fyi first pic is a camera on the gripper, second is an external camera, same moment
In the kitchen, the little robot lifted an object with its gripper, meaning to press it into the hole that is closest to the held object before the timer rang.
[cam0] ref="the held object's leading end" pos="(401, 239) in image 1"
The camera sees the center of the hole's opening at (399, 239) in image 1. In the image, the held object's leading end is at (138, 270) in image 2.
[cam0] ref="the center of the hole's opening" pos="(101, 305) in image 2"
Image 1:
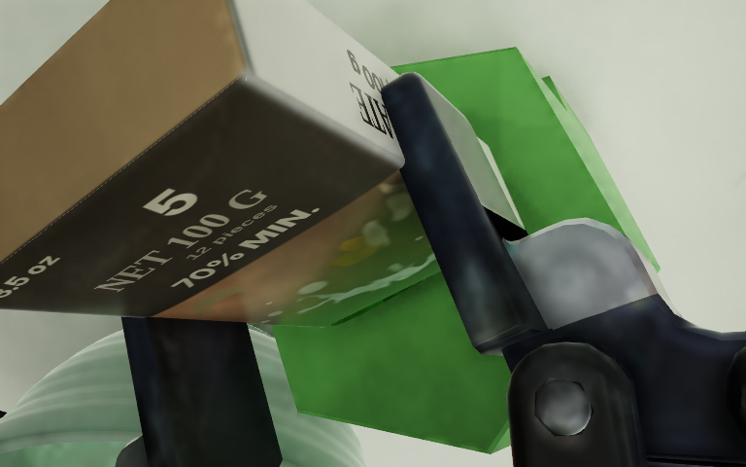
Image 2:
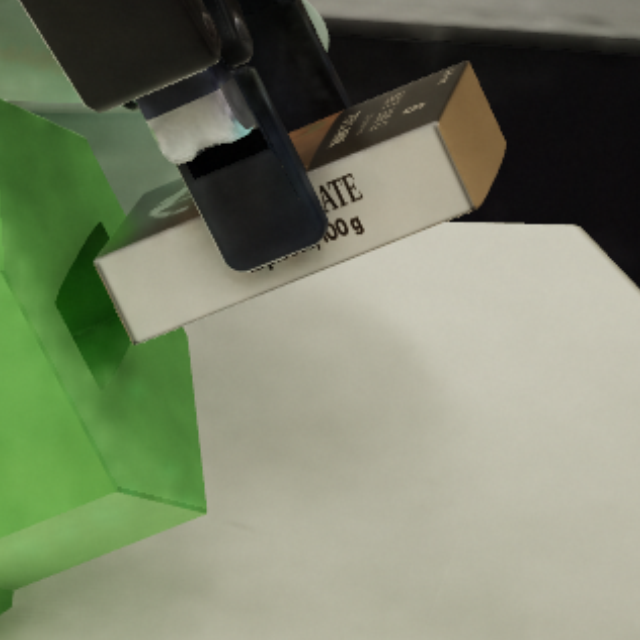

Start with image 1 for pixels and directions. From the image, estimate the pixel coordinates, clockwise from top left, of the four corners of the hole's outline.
(304, 248), (471, 140), (515, 228), (333, 330)
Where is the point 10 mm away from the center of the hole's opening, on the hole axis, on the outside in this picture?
(377, 233)
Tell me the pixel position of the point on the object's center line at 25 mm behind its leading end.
(331, 216)
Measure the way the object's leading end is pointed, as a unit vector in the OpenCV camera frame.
[0.52, 0.16, 0.84]
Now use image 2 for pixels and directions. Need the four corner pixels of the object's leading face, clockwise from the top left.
(141, 192), (183, 279), (135, 352), (91, 260)
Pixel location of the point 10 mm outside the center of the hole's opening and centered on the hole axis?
(144, 286)
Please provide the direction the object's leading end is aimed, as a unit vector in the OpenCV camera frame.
[-0.87, 0.35, 0.34]
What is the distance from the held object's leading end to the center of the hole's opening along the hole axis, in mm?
12.3
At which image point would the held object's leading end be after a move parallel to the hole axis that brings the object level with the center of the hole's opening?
(85, 293)
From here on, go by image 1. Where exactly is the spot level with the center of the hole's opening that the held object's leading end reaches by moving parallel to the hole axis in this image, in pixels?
(427, 247)
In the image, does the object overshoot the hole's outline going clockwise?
Yes.
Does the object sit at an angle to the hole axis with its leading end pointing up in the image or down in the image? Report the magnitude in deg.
1° down
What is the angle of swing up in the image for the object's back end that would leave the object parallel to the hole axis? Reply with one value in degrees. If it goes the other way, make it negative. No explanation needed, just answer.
-1
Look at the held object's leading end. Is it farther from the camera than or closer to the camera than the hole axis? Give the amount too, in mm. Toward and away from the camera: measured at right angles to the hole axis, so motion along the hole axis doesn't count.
7.6 mm closer
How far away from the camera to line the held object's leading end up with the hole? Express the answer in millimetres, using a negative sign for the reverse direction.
7.6
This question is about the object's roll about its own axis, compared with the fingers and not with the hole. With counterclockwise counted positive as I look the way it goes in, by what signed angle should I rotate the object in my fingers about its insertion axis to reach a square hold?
2°
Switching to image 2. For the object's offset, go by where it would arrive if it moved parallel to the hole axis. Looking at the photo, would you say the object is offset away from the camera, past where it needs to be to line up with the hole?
No
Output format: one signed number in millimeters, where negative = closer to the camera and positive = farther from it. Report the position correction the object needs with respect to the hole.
6.8
